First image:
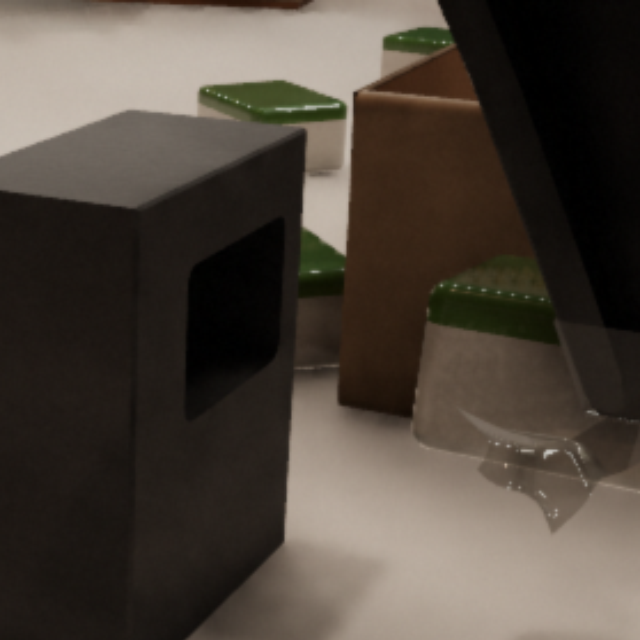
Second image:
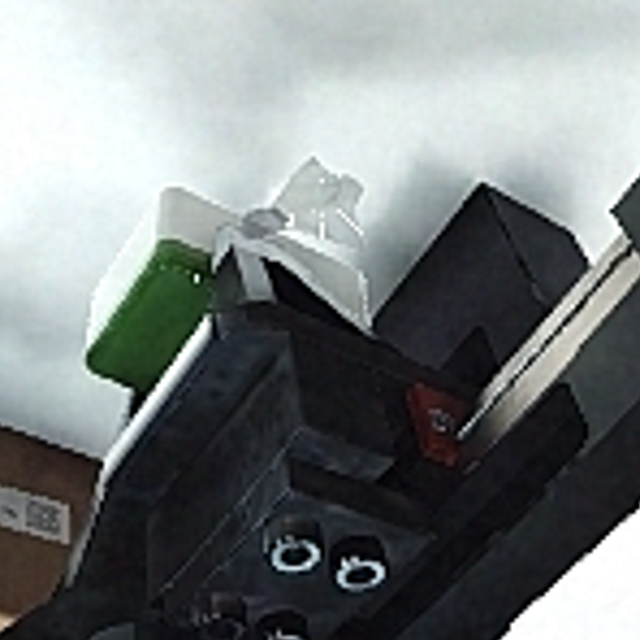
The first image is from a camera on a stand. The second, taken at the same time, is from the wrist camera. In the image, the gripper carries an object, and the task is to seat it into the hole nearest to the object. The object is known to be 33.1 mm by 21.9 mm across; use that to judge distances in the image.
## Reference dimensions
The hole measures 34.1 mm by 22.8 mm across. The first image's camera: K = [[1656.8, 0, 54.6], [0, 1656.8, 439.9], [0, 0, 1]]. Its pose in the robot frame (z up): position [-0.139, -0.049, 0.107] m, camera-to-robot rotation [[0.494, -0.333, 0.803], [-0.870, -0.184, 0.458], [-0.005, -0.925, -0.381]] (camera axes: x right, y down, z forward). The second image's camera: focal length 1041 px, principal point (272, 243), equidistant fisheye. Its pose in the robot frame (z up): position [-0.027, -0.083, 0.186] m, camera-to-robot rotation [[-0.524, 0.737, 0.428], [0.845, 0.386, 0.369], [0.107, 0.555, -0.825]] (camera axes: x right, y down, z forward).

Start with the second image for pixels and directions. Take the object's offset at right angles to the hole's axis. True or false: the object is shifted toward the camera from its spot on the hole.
True

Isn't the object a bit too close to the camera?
Yes

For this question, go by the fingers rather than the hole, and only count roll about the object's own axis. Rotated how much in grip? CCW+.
-6°

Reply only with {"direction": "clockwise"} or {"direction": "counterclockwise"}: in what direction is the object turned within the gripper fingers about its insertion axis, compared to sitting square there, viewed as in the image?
{"direction": "clockwise"}

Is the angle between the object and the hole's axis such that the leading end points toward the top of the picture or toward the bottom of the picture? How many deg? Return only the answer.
0 degrees

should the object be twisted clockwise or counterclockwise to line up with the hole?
counterclockwise

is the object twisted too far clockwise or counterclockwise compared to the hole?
clockwise
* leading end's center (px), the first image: (449, 343)
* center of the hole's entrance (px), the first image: (236, 316)
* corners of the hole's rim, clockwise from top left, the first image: (188, 268), (286, 212), (278, 357), (183, 427)
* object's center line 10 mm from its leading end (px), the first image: (524, 357)
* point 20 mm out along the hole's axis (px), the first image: (369, 337)
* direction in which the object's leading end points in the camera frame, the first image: [-0.88, -0.20, 0.44]
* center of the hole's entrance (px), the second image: (444, 411)
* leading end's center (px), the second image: (325, 361)
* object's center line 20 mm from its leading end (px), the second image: (236, 323)
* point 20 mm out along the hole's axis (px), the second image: (368, 380)
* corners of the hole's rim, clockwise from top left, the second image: (480, 320), (510, 393), (408, 502), (388, 427)
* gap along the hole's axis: 32 mm
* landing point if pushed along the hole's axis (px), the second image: (450, 412)
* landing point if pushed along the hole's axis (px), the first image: (233, 309)
